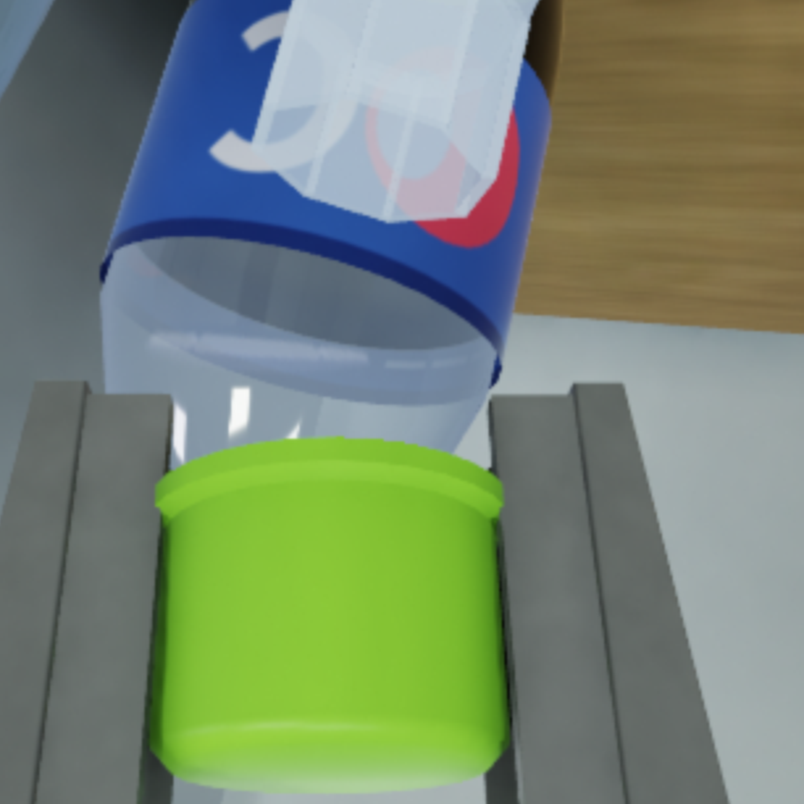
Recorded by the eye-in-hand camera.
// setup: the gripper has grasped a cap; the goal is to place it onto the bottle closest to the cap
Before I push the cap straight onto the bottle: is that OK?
Not yet. Swing the cap's rear end 13° to the left and 11° away from the viewer, pivoting on its leading end. Shift the cap 4.4 mm to the left and 5.0 mm away from the viewer. Then slide it straight on.

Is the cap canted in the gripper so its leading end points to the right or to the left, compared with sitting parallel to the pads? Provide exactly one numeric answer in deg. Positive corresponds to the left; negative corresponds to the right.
0
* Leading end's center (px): (329, 511)
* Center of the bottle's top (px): (369, 164)
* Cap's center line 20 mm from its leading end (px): (329, 735)
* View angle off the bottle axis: 62°
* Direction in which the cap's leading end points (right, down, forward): [-0.01, -0.89, 0.46]
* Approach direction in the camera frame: [0.23, -0.93, 0.29]
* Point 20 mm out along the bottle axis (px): (325, 336)
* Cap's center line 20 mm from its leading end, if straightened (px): (275, 732)
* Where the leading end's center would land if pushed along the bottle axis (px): (416, 151)
